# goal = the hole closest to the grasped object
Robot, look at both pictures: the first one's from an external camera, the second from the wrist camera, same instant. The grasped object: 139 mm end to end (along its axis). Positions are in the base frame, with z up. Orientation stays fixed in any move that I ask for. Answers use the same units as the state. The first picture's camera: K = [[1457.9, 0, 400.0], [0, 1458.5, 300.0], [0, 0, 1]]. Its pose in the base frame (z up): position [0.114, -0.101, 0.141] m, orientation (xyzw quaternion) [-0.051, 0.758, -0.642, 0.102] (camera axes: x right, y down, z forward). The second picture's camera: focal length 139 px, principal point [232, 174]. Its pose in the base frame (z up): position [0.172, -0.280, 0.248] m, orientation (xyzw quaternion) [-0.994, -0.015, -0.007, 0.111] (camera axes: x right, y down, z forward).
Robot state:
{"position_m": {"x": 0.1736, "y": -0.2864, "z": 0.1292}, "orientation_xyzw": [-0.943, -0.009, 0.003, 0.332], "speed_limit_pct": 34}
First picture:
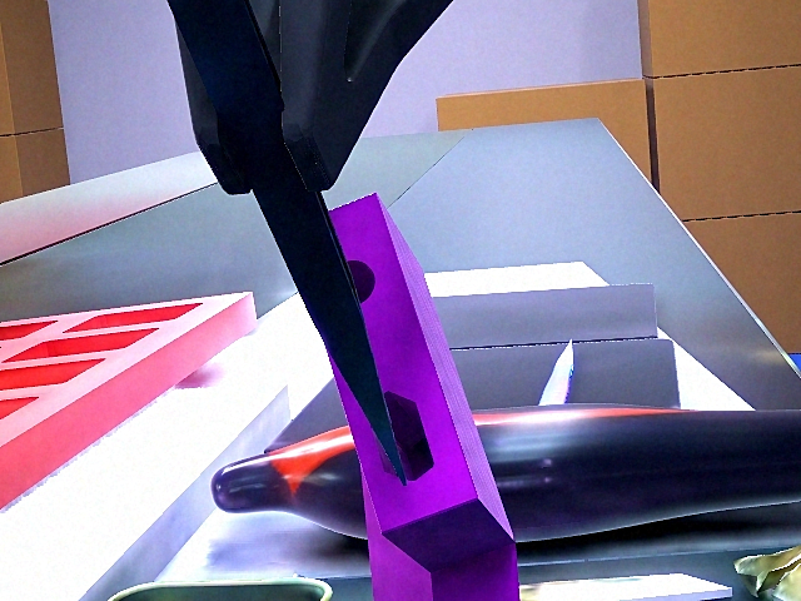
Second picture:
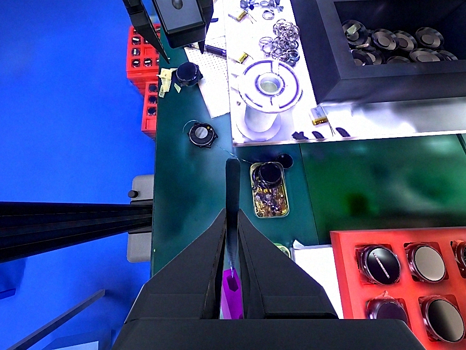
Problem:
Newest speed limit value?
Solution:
34%

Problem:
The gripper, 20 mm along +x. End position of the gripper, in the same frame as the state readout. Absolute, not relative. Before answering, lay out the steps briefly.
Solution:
Now at {"x": 0.1736, "y": -0.2864, "z": 0.1292}
Move by {"x": 0.0200, "y": 0.0000, "z": 0.0000}
x: 0.1736 + 0.0200 = 0.1936
y: -0.2864 + 0.0000 = -0.2864
z: 0.1292 + 0.0000 = 0.1292
Answer: {"x": 0.1936, "y": -0.2864, "z": 0.1292}

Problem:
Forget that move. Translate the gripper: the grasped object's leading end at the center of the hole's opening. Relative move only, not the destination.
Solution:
{"x": 0.0020, "y": -0.0118, "z": 0.0002}
